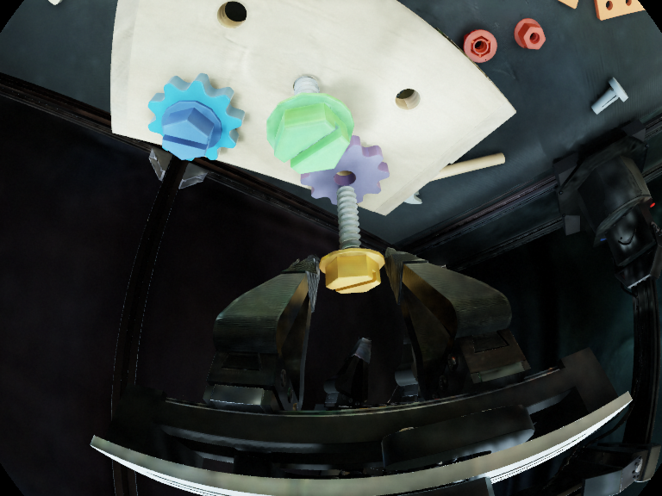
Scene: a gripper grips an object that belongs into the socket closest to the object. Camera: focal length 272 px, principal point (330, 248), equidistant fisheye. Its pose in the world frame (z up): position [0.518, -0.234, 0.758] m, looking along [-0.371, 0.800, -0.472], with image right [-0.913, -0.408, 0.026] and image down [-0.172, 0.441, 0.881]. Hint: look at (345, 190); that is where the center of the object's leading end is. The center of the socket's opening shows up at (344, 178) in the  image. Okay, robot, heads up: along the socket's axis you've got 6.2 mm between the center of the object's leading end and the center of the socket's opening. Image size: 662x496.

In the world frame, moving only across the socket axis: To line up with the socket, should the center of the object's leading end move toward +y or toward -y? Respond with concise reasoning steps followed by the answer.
Move to the right ≈ 0.2 mm, along [-0.87, -0.49, 0.00]
Move away from the viewer ≈ -4.4 mm, along [-0.49, 0.87, 0.00]
y: 0.2 × -0.49 + -4.4 × 0.87 = -3.9 mm
Final answer: -y

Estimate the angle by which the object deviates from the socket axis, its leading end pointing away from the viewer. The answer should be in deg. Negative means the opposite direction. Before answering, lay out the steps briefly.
Leading end at (345, 190)
50 mm back along its center line: (351, 268)
If it were straight, that would be at (350, 267)
The difference has a component of 0.8 px away from the viewer
At about 0.8 px/mm, that's 0.8 / 0.8 = 1.0 mm
Its back end leans asin(1.0 / 50) = 1° that way, so its leading end points toward the viewer
Final answer: -1

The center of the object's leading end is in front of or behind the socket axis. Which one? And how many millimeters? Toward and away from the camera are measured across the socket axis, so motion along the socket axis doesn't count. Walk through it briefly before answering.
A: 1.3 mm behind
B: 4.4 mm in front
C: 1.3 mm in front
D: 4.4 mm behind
Leading end at (345, 190), socket at (344, 178)
Gap along the axis ≈ 6.2 mm
Pushed straight in, it lands at (344, 183)
Its miss has a component of 4.8 px away from the viewer
Scale that way ≈ 1.09 px/mm
Offset = 4.8 / 1.09 = 4.4 mm
Final answer: D

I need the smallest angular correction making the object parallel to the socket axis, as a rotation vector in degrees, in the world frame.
[1, 1, 0]

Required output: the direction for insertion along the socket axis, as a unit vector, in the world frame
[0.00, 0.00, -1.00]

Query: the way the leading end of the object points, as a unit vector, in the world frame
[0.02, -0.01, -1.00]

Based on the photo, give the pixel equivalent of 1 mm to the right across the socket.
1.7

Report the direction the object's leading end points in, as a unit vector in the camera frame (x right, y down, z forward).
[-0.03, -0.89, 0.46]

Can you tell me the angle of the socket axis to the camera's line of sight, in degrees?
47

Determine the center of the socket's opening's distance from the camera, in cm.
16.5 cm

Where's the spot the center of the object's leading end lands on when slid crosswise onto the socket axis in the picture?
(345, 186)

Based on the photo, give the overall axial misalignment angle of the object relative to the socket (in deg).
1
